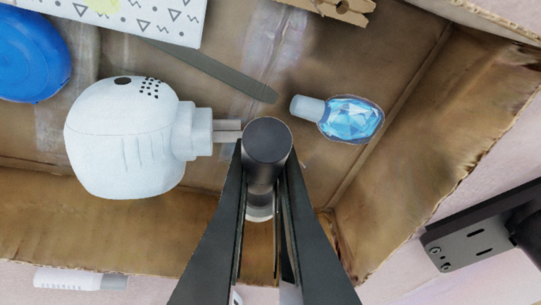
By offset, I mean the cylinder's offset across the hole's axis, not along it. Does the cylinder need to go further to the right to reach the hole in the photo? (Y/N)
Y
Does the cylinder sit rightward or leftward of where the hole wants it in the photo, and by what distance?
Leftward, 1.4 mm
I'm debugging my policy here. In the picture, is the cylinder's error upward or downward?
Upward
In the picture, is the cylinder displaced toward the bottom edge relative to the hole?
No
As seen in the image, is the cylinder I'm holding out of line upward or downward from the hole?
upward
